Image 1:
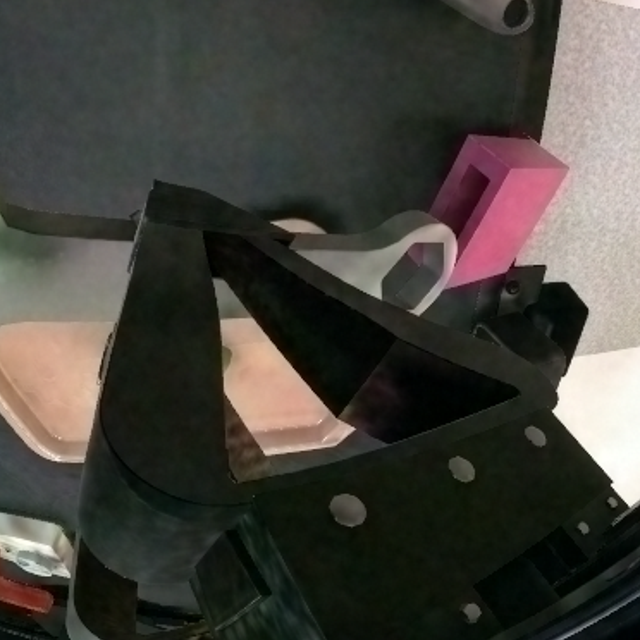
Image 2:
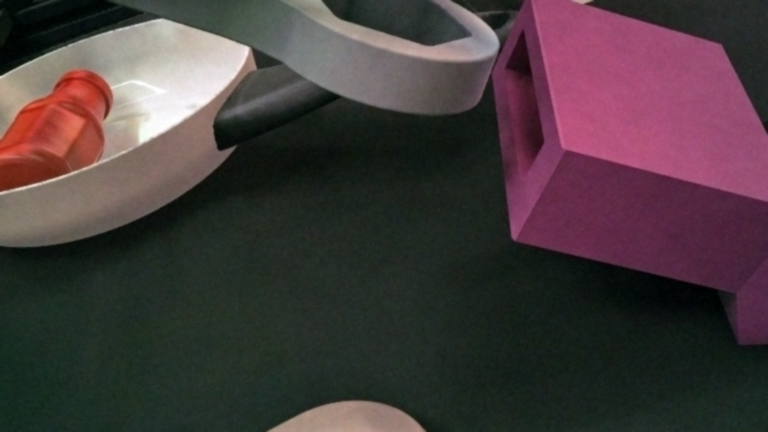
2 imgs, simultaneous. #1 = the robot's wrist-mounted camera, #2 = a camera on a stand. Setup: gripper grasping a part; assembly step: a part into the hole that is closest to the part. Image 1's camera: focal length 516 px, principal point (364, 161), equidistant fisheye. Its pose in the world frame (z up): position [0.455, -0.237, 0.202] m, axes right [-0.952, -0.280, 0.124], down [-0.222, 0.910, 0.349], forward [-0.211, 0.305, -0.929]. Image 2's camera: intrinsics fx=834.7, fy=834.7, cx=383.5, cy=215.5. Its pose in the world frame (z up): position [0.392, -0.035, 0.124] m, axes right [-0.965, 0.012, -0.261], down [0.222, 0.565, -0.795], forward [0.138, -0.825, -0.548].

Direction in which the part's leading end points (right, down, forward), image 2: [0.96, 0.29, 0.05]
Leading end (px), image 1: (440, 269)
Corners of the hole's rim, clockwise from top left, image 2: (523, 27), (544, 141), (520, 185), (504, 68)
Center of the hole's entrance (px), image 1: (455, 216)
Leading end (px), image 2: (490, 69)
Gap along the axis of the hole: 11.7 mm
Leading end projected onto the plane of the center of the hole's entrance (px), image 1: (462, 264)
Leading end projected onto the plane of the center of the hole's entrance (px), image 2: (556, 87)
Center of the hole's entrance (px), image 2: (522, 101)
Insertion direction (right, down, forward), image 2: [0.96, 0.23, 0.17]
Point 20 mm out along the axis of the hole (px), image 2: (420, 74)
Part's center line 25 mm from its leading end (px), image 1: (389, 270)
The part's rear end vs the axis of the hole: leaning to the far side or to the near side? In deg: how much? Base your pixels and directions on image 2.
7° to the far side
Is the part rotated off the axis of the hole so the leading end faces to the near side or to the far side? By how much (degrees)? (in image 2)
7° to the near side
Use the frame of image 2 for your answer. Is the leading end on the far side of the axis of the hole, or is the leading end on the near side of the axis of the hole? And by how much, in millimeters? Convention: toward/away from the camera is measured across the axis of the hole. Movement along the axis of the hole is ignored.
16.3 mm to the near side
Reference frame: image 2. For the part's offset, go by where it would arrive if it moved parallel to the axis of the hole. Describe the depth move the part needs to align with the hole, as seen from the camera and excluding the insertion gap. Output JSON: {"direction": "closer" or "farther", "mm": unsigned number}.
{"direction": "farther", "mm": 16.3}
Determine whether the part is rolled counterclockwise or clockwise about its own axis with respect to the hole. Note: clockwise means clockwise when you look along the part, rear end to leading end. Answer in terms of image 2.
Counterclockwise
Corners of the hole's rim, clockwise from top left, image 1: (470, 163), (490, 179), (441, 266), (424, 248)
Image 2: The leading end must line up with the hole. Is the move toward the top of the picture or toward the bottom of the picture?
Down
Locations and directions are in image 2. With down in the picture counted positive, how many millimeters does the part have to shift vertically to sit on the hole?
3.8 mm
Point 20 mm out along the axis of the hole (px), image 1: (417, 220)
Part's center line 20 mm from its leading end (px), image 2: (374, 33)
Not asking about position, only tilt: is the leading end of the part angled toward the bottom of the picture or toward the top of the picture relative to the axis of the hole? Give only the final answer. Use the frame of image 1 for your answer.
Down
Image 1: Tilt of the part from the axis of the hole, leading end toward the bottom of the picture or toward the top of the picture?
Down
